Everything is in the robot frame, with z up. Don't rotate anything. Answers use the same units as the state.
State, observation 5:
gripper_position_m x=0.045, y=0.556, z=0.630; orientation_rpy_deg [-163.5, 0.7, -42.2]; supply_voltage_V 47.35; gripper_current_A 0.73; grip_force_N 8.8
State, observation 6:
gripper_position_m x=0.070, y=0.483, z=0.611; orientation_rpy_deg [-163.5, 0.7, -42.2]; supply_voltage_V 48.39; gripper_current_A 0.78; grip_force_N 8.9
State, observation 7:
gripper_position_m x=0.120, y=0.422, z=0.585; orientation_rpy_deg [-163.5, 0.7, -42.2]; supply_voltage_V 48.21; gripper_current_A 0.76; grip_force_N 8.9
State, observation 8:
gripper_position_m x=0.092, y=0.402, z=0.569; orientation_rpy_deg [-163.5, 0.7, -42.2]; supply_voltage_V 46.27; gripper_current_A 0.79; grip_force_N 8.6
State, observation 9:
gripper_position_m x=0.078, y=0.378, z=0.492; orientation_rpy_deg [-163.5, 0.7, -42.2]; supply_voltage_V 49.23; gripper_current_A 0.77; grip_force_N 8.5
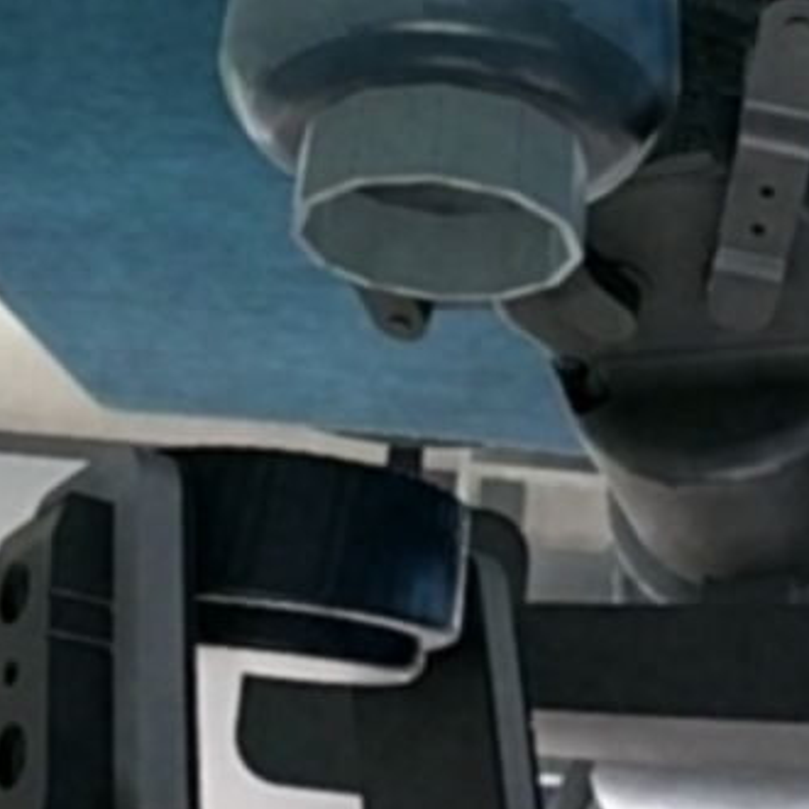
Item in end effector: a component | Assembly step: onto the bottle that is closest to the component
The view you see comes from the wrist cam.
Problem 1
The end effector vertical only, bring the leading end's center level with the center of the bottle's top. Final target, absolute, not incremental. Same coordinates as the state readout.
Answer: x=0.078, y=0.378, z=0.460
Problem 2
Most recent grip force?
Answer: 8.5 N
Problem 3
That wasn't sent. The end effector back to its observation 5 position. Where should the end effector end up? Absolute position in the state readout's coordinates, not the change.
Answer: x=0.045, y=0.556, z=0.630
